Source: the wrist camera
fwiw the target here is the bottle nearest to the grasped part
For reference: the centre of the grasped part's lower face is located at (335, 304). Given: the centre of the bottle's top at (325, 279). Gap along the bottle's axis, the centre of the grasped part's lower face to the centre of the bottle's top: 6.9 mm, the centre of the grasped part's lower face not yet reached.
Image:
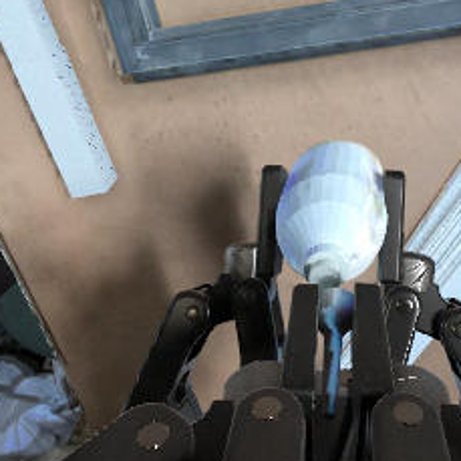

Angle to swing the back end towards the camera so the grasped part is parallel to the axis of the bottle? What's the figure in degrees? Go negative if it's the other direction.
11

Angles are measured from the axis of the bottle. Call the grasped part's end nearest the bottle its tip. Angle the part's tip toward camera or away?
away

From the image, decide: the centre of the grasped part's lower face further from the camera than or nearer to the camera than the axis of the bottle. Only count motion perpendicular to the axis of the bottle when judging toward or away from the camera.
Further

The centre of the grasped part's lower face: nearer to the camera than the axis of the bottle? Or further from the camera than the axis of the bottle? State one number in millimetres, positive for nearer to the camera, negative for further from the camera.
-3.1

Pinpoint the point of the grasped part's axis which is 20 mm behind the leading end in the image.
(330, 369)

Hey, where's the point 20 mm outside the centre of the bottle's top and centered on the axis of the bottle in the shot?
(319, 325)

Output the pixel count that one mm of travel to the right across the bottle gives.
3.6

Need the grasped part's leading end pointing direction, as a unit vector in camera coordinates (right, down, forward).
[0.07, -0.58, 0.81]

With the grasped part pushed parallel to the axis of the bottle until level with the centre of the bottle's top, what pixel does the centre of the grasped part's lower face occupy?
(336, 289)
